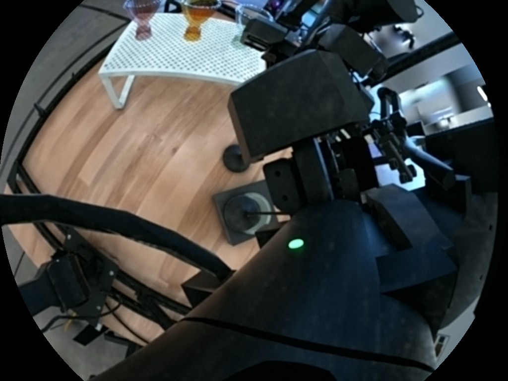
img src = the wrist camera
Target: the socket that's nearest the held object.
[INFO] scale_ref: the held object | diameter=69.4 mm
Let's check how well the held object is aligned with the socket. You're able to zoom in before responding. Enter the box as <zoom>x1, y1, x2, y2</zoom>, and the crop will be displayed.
<zoom>170, 150, 290, 270</zoom>
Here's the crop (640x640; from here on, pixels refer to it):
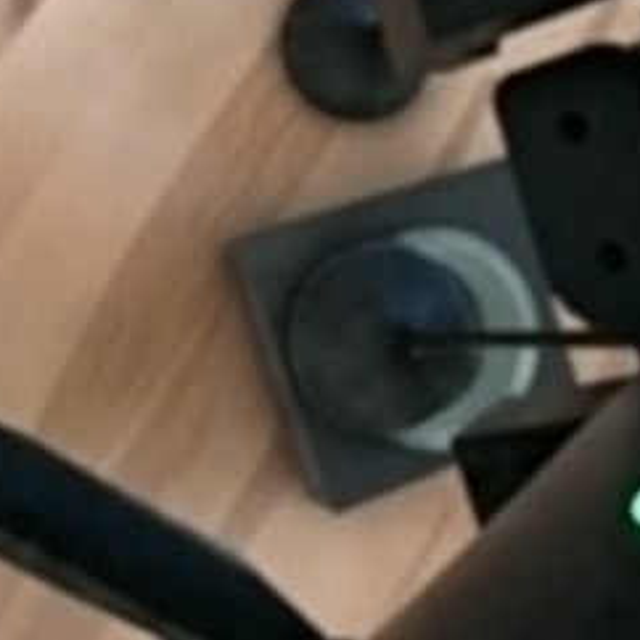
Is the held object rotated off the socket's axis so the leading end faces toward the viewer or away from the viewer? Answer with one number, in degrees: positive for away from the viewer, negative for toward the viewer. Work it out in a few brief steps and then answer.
If it were straight, the held object would be seen about 19° from end-on
It's seen about 22° from end-on
Its back end leans 22 - 19 = 3° away from the viewer, so its leading end points toward the viewer
=> -3
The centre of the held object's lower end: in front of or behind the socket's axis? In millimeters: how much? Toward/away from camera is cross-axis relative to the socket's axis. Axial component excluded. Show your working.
Leading end at (383, 338), socket at (439, 338)
Gap along the axis ≈ 10.6 mm
Pushed straight in, it lands at (373, 338)
Its miss has a component of 66.2 px toward the viewer
Scale that way ≈ 2.49 px/mm
Offset = 66.2 / 2.49 = 26.6 mm
=> 26.6 mm in front
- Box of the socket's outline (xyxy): [350, 245, 522, 431]
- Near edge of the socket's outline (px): (350, 336)
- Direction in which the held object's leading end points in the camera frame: [-0.44, 0.11, 0.89]
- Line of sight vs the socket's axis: 22 deg
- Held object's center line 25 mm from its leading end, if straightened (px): (407, 339)
